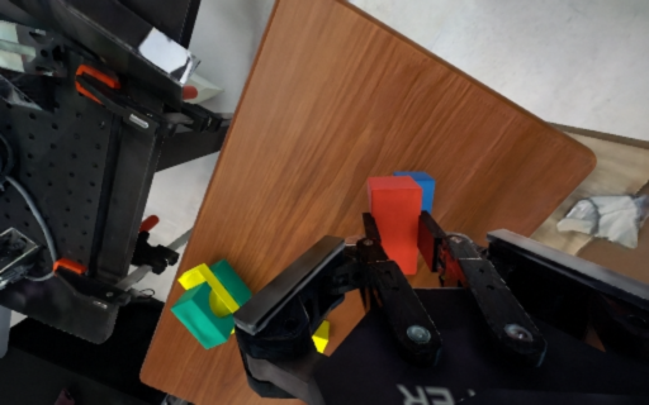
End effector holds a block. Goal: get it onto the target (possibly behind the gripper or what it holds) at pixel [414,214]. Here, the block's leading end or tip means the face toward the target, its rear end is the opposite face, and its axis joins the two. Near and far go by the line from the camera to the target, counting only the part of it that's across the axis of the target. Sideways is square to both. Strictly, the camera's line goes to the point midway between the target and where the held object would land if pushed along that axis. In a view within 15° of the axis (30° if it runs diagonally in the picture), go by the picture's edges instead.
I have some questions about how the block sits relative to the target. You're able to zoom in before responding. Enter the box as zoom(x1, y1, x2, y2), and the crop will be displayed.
zoom(290, 90, 470, 270)
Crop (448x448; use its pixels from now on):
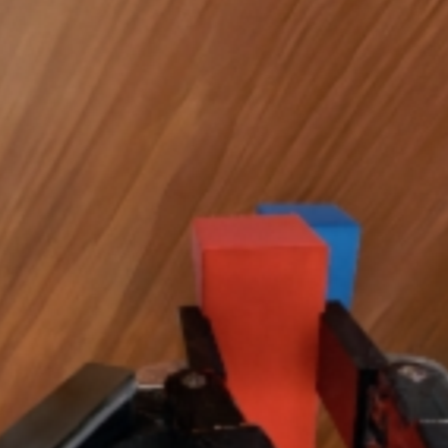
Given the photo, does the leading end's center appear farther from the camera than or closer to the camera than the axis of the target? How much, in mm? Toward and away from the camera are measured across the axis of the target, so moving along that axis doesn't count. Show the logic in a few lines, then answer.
Leading end at [242, 314], target at [307, 310]
Gap along the axis ≈ 30.6 mm
Pushed straight on, it lands at [227, 278]
Its miss has a component of 63.4 px closer to the camera
Scale that way ≈ 2.72 px/mm
Offset = 63.4 / 2.72 = 23.3 mm
Answer: closer, 23.3 mm
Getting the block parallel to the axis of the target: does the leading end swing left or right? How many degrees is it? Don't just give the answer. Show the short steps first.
Leading end at [242, 314]
20 mm back along its center line: [254, 344]
If it were straight, that would be at [253, 344]
The difference has a component of 0.4 px right
At about 3.86 px/mm, that's 0.4 / 3.86 = 0.1 mm
Its rear end leans asin(0.1 / 20) = 0° that way
Answer: 0°
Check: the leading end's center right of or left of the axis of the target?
left
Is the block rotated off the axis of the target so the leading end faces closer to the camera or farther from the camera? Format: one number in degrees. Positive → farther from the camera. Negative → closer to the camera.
-1
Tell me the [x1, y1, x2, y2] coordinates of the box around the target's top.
[258, 224, 362, 388]
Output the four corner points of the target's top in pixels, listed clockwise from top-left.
[271, 224], [362, 224], [341, 388], [258, 387]
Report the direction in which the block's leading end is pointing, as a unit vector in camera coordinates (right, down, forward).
[0.06, -0.35, 0.93]
